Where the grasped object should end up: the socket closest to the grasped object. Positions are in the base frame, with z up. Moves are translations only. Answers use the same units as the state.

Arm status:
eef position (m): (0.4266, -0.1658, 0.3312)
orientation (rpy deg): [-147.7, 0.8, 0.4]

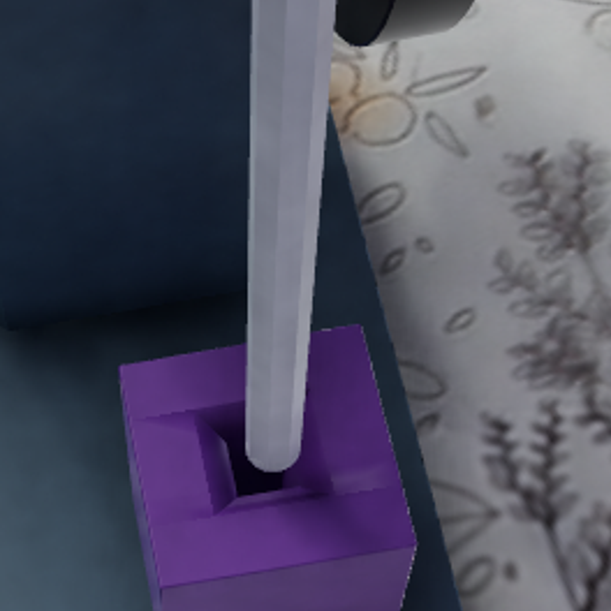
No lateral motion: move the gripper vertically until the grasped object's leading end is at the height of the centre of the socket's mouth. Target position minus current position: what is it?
(0.0000, 0.0000, -0.0046)
